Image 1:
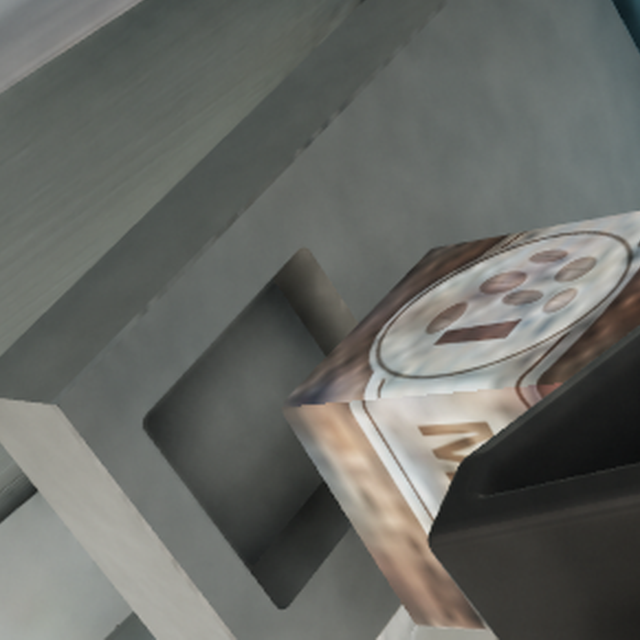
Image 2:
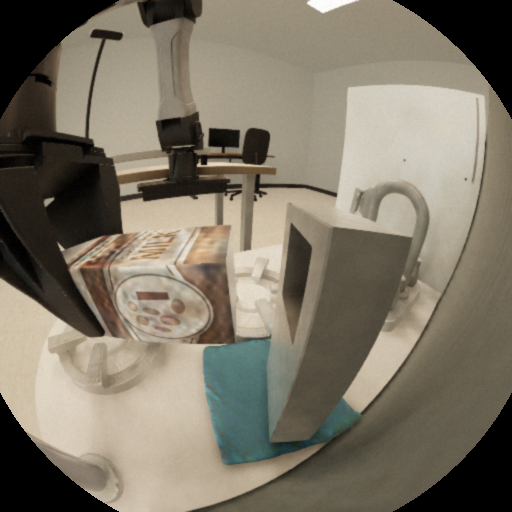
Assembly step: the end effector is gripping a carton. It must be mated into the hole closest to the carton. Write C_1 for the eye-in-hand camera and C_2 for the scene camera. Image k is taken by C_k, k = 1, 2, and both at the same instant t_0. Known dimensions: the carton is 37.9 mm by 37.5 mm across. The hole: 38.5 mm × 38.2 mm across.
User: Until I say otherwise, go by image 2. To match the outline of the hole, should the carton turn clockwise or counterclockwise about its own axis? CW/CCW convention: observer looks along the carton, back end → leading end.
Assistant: counterclockwise
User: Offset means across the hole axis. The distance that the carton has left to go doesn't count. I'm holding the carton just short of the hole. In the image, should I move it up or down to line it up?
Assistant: up
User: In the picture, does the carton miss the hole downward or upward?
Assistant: It misses downward in the picture.
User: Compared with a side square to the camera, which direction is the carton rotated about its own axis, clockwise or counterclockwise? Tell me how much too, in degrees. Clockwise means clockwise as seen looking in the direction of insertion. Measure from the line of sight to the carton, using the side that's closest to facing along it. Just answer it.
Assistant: clockwise, 33°
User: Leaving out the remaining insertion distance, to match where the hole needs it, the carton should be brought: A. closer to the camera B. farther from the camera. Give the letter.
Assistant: A
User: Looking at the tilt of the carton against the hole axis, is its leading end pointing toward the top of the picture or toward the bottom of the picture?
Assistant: up
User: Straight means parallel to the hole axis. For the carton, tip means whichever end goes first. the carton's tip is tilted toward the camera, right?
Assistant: no
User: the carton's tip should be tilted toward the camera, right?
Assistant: yes
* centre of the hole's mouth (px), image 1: [293, 425]
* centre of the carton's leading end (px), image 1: [428, 430]
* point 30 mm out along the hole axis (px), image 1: [431, 441]
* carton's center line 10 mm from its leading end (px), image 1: [479, 427]
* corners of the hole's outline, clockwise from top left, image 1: [304, 242], [427, 428], [282, 614], [138, 422]
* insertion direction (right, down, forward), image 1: [-0.67, 0.07, 0.74]
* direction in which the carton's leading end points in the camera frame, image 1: [-0.67, 0.18, 0.71]
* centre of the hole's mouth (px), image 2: [292, 277]
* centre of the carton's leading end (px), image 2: [232, 280]
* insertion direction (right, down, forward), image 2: [1.00, 0.06, 0.01]
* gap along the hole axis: 24.2 mm
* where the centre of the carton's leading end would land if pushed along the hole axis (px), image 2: [290, 283]
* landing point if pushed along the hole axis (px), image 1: [318, 418]
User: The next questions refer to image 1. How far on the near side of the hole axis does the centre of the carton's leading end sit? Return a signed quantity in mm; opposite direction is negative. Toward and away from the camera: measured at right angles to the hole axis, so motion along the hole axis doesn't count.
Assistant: -4.6
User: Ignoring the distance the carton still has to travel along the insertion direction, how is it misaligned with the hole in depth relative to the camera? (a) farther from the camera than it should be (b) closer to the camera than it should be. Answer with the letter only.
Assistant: a
